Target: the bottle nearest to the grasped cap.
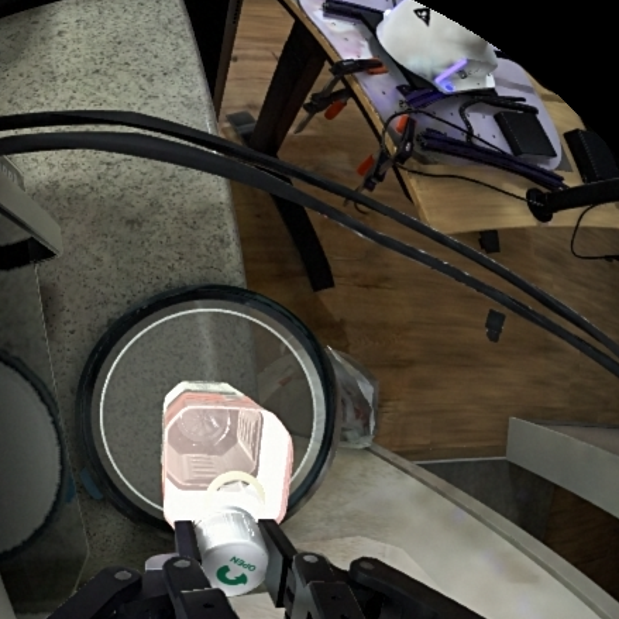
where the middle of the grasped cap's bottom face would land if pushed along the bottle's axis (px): (218, 520)
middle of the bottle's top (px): (242, 519)
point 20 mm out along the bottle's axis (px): (249, 537)
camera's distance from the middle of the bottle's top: 19.0 cm
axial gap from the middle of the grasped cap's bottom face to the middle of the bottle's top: 15.0 mm
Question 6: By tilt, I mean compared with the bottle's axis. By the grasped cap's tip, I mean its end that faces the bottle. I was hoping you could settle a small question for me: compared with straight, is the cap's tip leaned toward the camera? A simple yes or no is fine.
Yes
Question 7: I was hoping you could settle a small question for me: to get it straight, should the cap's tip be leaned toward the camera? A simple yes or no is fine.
No
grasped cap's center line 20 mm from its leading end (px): (229, 565)
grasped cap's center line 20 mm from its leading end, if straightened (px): (227, 556)
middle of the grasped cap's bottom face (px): (222, 534)
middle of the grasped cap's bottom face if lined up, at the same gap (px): (247, 532)
